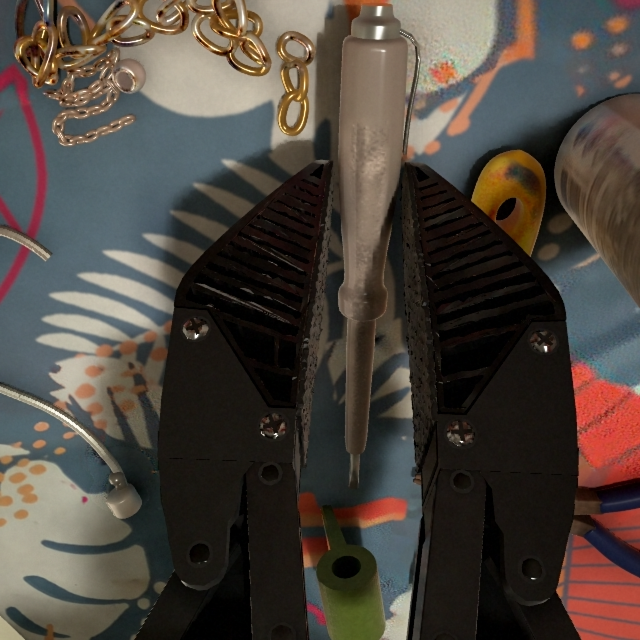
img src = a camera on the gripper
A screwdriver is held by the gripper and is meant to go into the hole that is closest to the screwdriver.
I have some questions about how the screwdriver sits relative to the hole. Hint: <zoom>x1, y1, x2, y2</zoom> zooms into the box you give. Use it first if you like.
<zoom>260, 420, 480, 640</zoom>
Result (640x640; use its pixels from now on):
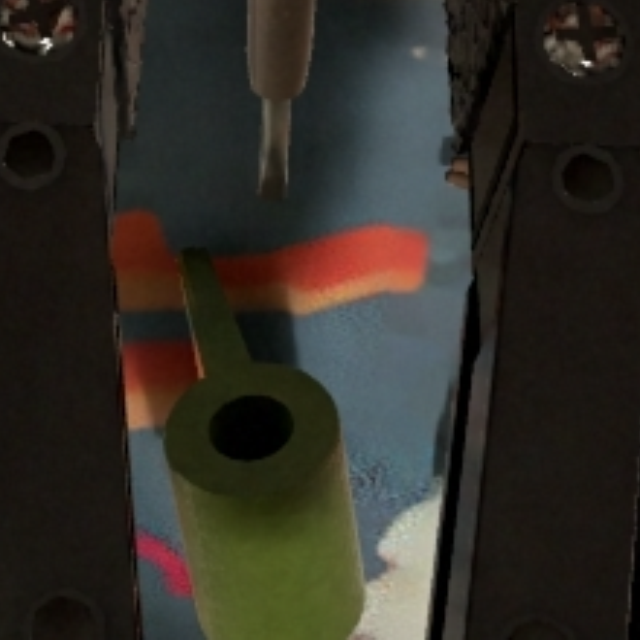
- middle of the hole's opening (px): [250, 427]
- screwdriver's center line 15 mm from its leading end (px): [277, 83]
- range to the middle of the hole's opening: 24.2 cm
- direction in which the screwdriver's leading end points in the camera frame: [-0.01, 0.87, 0.49]
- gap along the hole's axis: 30.1 mm
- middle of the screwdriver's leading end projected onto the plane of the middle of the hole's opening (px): [306, 411]
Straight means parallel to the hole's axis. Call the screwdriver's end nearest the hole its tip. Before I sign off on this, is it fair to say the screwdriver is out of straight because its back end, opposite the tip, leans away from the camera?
No
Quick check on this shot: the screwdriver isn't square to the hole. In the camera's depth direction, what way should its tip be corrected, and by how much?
Toward the camera, 3°
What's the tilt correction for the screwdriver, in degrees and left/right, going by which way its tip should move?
9° right
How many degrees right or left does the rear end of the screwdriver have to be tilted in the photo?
9° left.
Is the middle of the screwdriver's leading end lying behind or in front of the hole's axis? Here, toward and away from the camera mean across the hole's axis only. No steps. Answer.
behind
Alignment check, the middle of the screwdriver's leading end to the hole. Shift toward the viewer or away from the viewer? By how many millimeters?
0.8 mm toward
